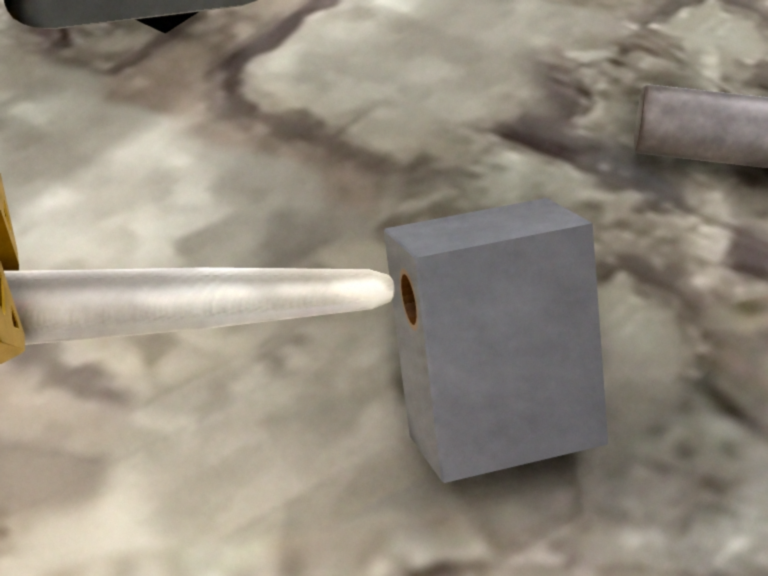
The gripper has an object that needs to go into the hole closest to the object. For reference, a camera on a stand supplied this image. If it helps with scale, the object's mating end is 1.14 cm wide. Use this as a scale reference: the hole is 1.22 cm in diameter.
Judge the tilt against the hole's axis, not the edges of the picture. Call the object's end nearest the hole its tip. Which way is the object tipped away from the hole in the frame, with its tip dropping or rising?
dropping

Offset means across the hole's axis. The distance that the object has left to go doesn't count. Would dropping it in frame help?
Yes

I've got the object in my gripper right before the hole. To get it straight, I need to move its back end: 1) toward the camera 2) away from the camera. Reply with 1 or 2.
2

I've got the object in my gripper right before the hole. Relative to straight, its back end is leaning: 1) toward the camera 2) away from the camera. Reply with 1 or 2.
1

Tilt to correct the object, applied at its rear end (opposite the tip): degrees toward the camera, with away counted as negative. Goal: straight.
-6°

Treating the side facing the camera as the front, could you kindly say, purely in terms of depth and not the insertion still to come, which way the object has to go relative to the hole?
Toward the back

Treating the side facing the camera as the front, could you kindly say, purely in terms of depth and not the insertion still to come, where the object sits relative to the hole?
In front of it
